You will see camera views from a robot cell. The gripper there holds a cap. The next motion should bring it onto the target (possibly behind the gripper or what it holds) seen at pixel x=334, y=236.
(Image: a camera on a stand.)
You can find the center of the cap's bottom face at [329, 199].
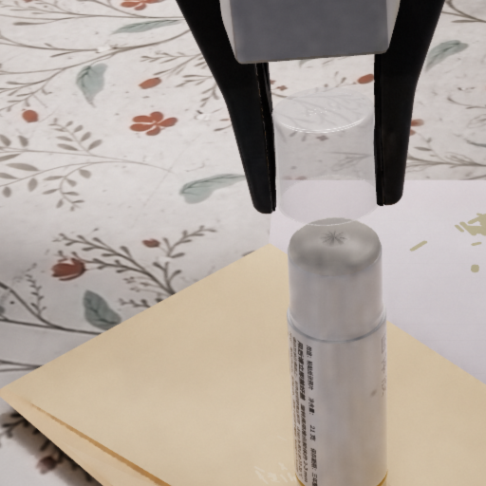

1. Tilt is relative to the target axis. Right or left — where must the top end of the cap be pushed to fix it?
It must be pushed to the right.
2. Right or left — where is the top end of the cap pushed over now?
It is pushed over to the left.
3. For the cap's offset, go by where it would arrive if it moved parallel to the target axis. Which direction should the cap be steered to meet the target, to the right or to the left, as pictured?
It should be steered to the right.
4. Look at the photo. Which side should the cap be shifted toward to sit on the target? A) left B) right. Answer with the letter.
B
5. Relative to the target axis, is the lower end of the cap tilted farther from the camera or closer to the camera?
Closer
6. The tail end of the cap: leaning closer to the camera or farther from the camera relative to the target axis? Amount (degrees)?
5° farther
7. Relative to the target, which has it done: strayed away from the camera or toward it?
away
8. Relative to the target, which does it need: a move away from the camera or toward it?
toward
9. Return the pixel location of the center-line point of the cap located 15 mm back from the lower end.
[325, 146]
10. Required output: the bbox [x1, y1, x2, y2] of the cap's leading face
[277, 174, 381, 226]
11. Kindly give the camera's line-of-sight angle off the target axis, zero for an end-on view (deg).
54
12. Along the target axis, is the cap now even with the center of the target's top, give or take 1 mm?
No
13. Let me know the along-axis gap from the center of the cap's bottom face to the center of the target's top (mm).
5
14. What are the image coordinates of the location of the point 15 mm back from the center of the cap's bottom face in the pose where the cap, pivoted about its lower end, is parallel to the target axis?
[327, 149]
